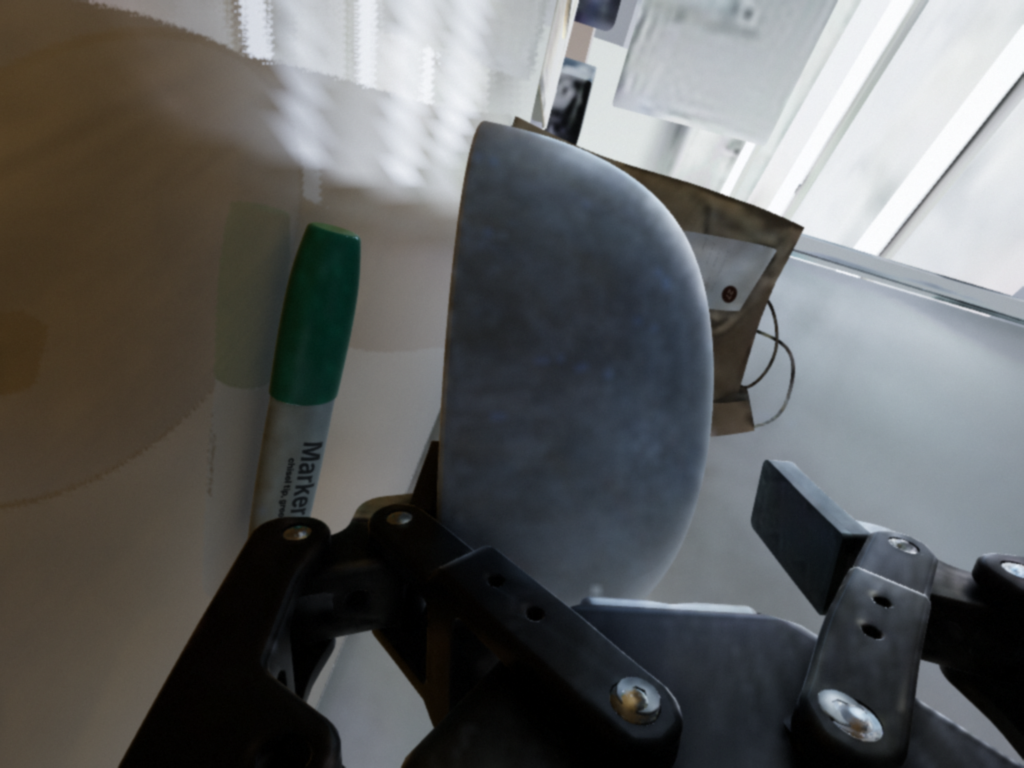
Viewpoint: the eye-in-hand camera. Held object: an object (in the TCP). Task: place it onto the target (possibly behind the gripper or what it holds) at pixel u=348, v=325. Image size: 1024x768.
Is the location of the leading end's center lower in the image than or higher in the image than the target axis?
lower
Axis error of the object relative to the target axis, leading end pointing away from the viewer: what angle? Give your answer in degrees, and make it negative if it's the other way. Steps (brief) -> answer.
If it were straight, the object would be seen about 86° from end-on
It's seen about 86° from end-on
Its rear end leans 86 - 86 = 0°
Answer: 0
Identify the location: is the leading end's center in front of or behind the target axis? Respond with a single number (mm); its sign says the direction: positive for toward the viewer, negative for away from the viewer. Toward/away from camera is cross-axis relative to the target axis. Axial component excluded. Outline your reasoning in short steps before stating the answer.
Leading end at (471, 391), target at (348, 325)
Gap along the axis ≈ 40.2 mm
Pushed straight on, it lands at (364, 359)
Its miss has a component of 25.2 px away from the viewer
Scale that way ≈ 0.9 px/mm
Offset = 25.2 / 0.9 = 28.0 mm
Answer: -28.0
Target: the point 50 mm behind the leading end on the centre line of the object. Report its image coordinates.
(610, 401)
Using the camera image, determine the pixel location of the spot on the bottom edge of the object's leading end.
(454, 636)
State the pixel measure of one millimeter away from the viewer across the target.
1.1
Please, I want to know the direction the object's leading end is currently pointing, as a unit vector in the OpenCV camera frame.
[-1.00, -0.07, 0.00]
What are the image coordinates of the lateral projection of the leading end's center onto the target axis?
(473, 362)
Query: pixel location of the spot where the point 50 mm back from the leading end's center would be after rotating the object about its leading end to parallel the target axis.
(605, 432)
